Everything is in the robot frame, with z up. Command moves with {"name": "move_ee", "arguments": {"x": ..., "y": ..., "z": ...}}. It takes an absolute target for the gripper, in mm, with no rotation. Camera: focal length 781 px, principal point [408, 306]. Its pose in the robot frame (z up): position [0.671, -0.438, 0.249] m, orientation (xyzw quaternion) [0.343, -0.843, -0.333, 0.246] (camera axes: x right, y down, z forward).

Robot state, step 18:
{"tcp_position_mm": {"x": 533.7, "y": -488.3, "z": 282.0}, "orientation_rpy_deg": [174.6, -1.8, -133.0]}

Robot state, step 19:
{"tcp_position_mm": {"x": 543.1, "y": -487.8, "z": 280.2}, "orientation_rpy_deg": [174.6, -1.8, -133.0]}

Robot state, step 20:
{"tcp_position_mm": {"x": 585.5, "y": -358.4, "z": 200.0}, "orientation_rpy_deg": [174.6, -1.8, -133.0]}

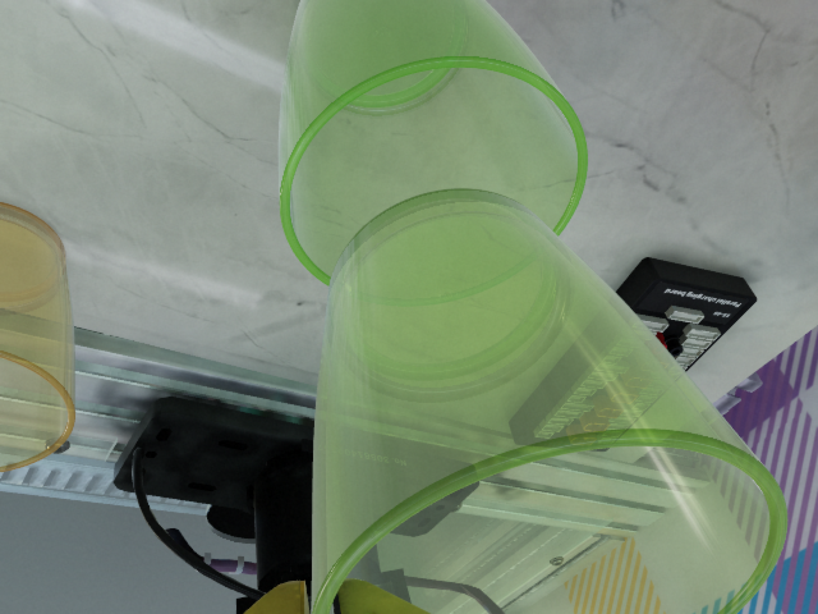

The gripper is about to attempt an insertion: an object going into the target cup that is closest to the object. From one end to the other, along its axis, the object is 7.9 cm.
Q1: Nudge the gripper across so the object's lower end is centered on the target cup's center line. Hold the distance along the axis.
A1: {"name": "move_ee", "arguments": {"x": 576.9, "y": -359.5, "z": 200.0}}
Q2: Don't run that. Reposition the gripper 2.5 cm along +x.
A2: {"name": "move_ee", "arguments": {"x": 610.5, "y": -358.4, "z": 200.0}}
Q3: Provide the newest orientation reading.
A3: [174.6, -1.8, -133.0]
